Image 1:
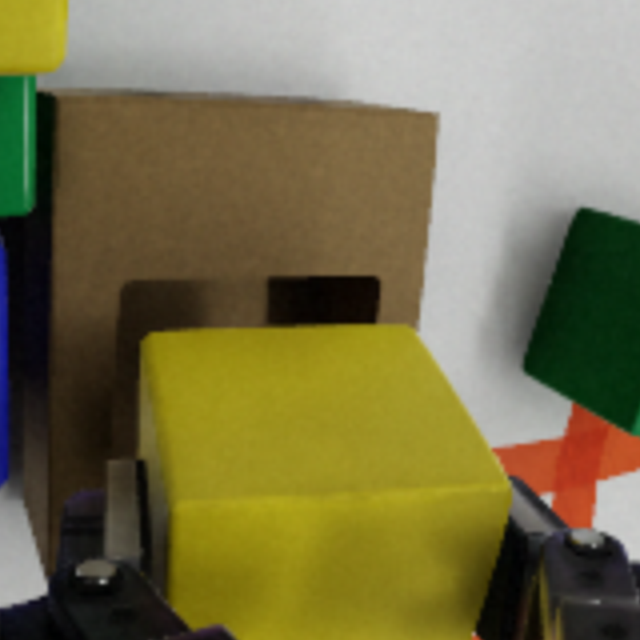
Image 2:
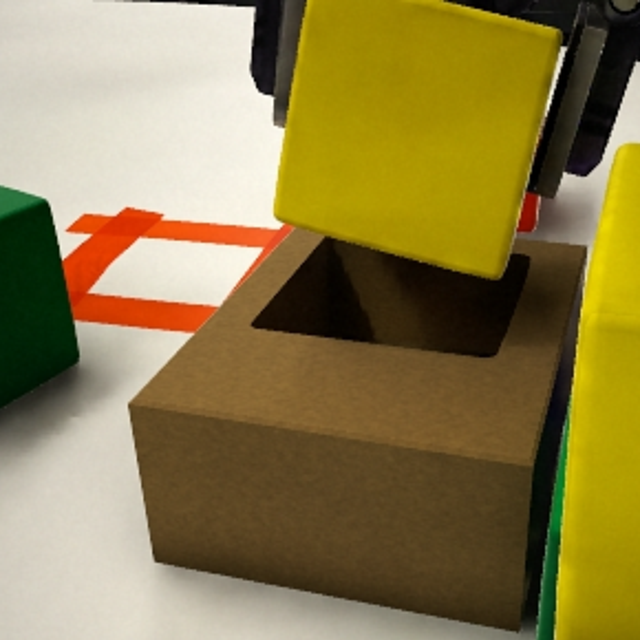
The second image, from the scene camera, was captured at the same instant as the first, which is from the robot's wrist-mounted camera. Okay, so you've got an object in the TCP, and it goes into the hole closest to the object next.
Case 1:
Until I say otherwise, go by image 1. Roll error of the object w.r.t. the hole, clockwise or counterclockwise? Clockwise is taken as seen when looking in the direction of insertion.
counterclockwise
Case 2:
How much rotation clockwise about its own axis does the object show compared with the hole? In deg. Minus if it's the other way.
-4.0
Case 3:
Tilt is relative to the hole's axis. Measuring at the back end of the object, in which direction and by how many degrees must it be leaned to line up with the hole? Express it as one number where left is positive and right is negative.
-10.7°
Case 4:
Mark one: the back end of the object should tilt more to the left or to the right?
right
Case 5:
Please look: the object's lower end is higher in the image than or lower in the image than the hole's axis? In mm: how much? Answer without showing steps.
1 mm lower
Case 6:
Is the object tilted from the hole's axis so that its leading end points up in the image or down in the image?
up
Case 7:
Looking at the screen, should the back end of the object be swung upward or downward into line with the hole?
upward
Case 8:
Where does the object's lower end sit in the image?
(270, 439)
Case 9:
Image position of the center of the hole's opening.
(246, 408)
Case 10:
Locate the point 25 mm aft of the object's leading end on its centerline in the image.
(293, 523)
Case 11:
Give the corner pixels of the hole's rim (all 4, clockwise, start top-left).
(117, 278), (382, 275), (352, 516), (107, 538)
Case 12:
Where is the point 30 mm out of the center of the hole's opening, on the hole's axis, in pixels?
(303, 468)
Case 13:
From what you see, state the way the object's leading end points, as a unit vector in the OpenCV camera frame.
[-0.01, -0.47, 0.88]
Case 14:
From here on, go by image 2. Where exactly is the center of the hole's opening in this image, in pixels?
(401, 288)
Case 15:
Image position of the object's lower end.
(403, 230)
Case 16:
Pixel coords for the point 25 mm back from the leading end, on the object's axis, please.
(429, 122)
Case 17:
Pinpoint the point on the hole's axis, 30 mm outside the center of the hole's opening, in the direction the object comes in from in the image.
(401, 166)
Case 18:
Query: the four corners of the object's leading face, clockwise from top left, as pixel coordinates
(267, 222), (325, 186), (515, 237), (501, 286)
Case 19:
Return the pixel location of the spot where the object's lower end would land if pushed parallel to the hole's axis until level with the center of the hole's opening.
(403, 287)
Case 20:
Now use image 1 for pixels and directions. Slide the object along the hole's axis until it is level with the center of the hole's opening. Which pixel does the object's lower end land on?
(245, 411)
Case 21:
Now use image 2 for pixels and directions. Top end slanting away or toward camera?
away
